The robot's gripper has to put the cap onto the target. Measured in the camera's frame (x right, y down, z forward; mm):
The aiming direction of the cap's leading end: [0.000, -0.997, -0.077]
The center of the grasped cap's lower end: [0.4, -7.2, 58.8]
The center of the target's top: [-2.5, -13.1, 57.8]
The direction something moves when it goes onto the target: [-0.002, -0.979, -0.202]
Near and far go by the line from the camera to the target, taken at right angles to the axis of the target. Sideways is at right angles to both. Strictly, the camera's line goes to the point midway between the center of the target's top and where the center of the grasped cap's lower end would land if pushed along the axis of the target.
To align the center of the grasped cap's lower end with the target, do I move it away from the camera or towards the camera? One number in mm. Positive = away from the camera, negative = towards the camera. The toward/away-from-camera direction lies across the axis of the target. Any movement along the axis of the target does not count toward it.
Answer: +0.3
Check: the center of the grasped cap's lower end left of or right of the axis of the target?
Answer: Right
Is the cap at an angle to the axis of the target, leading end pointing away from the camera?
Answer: Yes
